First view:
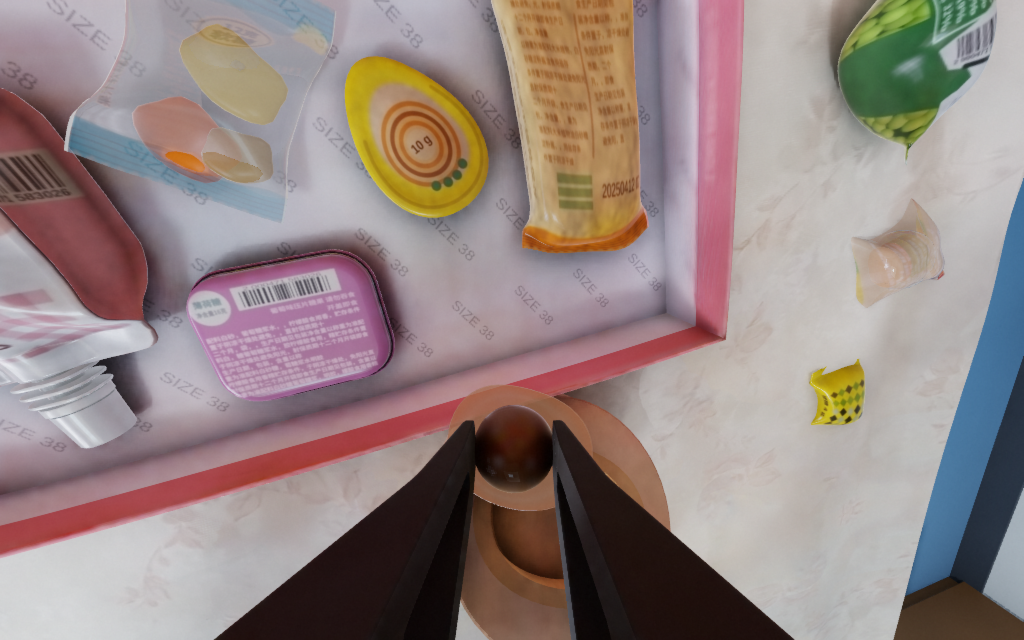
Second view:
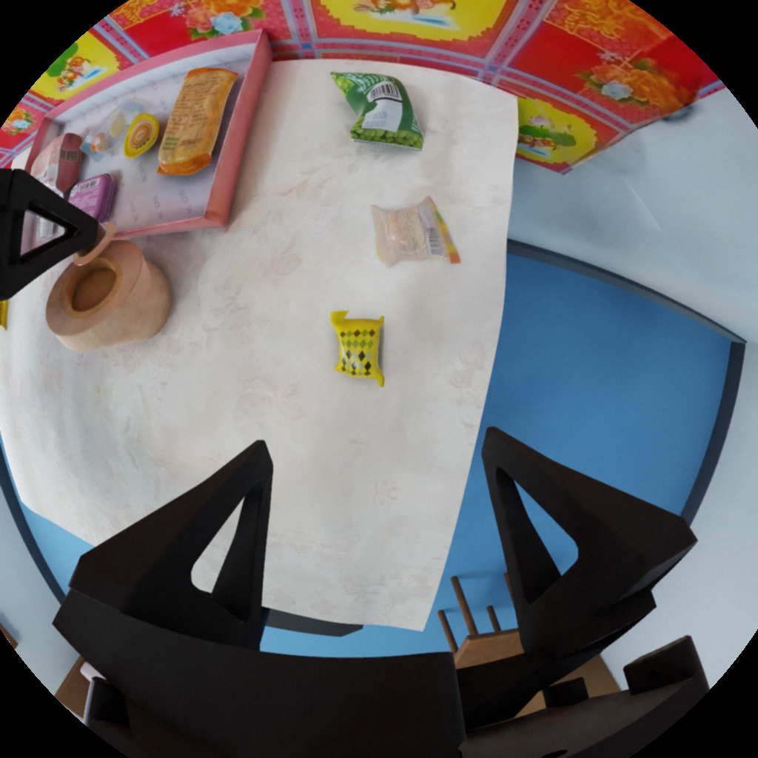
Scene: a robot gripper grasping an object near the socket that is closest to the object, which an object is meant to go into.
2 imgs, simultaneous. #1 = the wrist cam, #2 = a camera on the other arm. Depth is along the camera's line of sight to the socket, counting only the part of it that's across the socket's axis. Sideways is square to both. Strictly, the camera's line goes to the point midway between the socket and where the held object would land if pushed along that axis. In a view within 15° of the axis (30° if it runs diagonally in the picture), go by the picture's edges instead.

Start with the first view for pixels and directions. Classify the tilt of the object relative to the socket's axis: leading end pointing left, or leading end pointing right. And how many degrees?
right, 12°
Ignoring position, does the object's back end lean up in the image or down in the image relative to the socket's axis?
down
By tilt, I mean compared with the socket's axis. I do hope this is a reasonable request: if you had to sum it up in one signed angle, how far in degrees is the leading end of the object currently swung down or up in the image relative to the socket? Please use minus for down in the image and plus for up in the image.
+6°
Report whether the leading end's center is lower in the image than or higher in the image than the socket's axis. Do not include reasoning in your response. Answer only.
higher
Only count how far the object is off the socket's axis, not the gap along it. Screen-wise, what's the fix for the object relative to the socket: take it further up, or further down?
Take it further down on the screen.
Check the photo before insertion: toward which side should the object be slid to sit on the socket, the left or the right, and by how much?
The right, 17.9 mm
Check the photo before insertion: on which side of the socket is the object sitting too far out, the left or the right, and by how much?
The left, 17.9 mm
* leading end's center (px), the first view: (519, 442)
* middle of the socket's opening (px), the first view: (563, 514)
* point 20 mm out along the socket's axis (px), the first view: (584, 524)
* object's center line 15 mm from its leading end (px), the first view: (519, 445)
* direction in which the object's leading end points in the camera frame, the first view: [0.02, 0.29, 0.96]
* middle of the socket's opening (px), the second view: (90, 282)
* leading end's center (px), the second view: (94, 242)
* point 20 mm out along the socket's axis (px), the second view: (77, 262)
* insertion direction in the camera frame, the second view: [-0.23, 0.41, 0.88]
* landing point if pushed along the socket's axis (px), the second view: (100, 252)
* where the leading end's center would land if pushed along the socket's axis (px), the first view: (513, 443)
